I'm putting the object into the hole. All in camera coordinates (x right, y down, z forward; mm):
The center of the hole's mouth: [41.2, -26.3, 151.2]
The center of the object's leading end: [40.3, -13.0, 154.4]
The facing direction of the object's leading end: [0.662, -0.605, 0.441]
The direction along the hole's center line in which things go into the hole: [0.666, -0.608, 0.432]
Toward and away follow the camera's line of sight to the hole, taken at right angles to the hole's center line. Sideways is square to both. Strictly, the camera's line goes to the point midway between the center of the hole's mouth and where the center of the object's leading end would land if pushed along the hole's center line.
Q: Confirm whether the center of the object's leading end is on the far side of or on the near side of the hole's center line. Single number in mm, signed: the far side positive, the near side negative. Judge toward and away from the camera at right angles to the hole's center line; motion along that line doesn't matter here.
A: 8

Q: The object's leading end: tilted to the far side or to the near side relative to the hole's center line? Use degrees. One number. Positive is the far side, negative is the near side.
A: 1

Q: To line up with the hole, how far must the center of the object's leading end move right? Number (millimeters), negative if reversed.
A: -8
